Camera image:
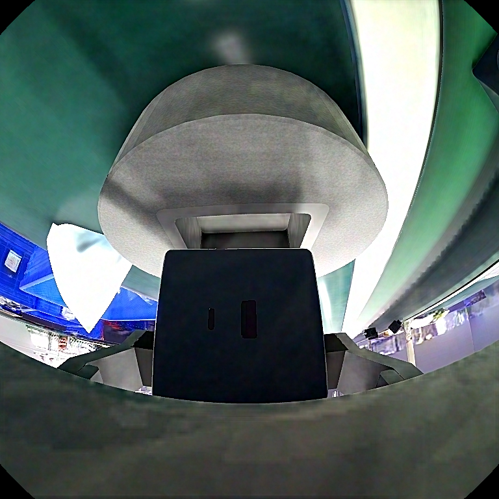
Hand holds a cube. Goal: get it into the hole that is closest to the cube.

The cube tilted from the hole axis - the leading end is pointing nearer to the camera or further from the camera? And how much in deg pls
Further, 1.6°

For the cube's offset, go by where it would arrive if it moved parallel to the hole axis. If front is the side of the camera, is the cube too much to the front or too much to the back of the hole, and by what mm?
Too much to the front, 4.4 mm.

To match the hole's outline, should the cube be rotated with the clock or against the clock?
against

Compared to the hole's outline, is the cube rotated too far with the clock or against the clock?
with

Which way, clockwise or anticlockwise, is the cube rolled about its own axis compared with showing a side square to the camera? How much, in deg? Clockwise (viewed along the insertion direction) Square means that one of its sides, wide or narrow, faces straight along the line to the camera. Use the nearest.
Anticlockwise, 0.8°

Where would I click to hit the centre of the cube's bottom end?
x=239, y=274

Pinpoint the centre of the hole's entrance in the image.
x=244, y=248

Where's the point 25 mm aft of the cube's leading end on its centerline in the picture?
x=239, y=326

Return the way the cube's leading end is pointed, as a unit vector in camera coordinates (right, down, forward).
[-0.02, -0.87, 0.49]

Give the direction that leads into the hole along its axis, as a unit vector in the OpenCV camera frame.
[-0.04, -0.89, 0.46]

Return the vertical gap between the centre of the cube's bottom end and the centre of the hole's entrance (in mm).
16.1 mm

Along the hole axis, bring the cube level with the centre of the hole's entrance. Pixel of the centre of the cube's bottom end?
x=238, y=244

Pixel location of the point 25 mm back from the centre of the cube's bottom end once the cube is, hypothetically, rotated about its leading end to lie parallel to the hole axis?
x=240, y=326
